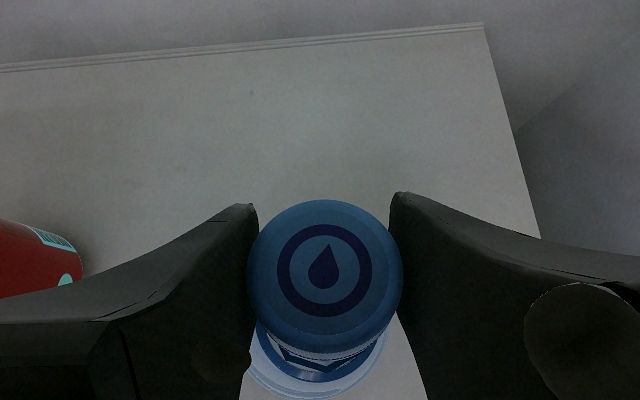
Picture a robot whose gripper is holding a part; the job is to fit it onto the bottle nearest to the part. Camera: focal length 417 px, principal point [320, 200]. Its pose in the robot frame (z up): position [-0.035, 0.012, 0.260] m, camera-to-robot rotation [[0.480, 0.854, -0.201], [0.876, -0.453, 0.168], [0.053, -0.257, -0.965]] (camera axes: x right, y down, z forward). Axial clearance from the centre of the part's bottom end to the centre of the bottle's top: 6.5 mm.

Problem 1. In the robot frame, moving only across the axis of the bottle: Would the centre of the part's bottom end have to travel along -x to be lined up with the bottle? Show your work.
Move right ≈ -0.4 mm, along [0.48, 0.88, 0.00]
Move down in the image ≈ 6.1 mm, along [0.88, -0.48, 0.00]
x: -0.4 × 0.48 + 6.1 × 0.88 = 5.2 mm
=> no

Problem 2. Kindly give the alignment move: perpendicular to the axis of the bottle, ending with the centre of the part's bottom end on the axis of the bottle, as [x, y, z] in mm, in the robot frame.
[5.2, -3.3, 0.0]

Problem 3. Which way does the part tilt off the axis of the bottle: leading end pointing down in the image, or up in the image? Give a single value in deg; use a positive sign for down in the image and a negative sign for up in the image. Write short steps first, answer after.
Leading end at [324, 285]
10 mm back along its center line: [324, 273]
If it were straight, that would be at [327, 282]
The difference has a component of 9.3 px up in the image
At about 5.15 px/mm, that's 9.3 / 5.15 = 1.8 mm
Its tail end leans asin(1.8 / 10) = 10° that way, so its leading end points down in the image
=> +10

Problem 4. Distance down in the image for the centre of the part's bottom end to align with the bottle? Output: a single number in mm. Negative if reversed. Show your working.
Leading end at [324, 285], bottle at [321, 314]
Gap along the axis ≈ 6.5 mm
Pushed straight on, it lands at [322, 287]
Its miss has a component of 27.1 px up in the image
Scale that way ≈ 4.42 px/mm
Offset = 27.1 / 4.42 = 6.1 mm
=> +6.1

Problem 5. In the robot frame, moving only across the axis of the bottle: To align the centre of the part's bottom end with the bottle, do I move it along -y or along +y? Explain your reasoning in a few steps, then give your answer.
Move right ≈ -0.4 mm, along [0.48, 0.88, 0.00]
Move down in the image ≈ 6.1 mm, along [0.88, -0.48, 0.00]
y: -0.4 × 0.88 + 6.1 × -0.48 = -3.3 mm
=> -y

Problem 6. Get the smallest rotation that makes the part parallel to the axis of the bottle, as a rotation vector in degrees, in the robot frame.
[2, 11, 0]

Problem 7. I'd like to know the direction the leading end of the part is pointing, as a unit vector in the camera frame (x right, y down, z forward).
[0.01, 0.43, 0.90]

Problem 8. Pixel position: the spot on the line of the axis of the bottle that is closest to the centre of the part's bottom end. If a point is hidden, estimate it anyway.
[322, 314]
